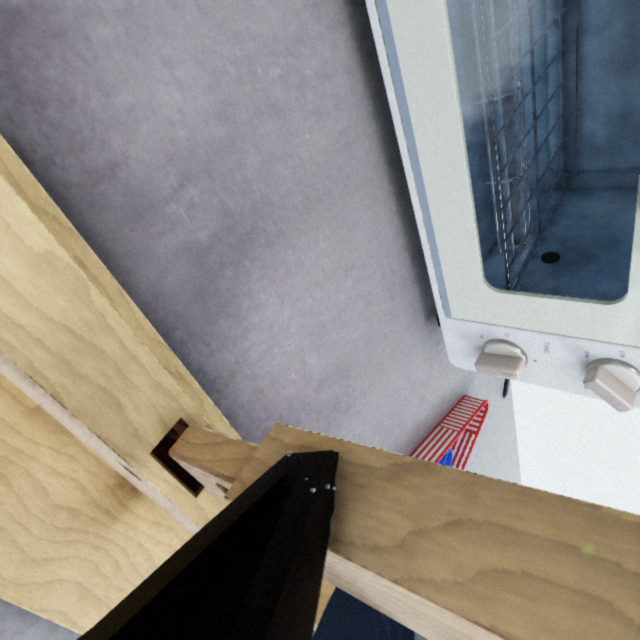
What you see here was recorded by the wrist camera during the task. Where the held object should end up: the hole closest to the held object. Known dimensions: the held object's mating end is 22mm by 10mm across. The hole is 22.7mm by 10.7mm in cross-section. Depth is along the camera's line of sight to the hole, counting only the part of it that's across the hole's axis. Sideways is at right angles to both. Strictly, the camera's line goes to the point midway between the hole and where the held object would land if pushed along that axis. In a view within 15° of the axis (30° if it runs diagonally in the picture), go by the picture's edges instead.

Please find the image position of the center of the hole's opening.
[188, 459]
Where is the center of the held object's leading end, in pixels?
[203, 460]
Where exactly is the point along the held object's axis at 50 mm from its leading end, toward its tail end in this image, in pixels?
[335, 516]
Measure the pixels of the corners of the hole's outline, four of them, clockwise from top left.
[181, 419], [221, 464], [196, 496], [151, 453]
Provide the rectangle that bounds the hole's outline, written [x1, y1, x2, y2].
[151, 419, 221, 496]
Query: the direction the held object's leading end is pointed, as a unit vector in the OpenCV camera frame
[-0.70, 0.00, 0.71]
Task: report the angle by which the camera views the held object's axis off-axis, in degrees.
34 degrees
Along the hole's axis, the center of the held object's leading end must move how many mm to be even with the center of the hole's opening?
5.2 mm
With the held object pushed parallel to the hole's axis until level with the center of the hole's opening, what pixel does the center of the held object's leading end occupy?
[192, 453]
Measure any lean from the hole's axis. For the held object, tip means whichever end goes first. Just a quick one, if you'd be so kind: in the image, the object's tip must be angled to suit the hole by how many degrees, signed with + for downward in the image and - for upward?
-3°
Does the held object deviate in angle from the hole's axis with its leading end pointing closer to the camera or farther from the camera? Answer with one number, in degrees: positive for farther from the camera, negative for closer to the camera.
11
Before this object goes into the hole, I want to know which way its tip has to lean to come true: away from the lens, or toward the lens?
Toward the lens
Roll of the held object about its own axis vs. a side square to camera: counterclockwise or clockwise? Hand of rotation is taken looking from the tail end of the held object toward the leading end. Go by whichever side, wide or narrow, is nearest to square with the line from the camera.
clockwise
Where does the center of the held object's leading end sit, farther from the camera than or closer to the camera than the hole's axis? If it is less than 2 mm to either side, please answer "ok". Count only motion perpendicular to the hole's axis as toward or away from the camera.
ok
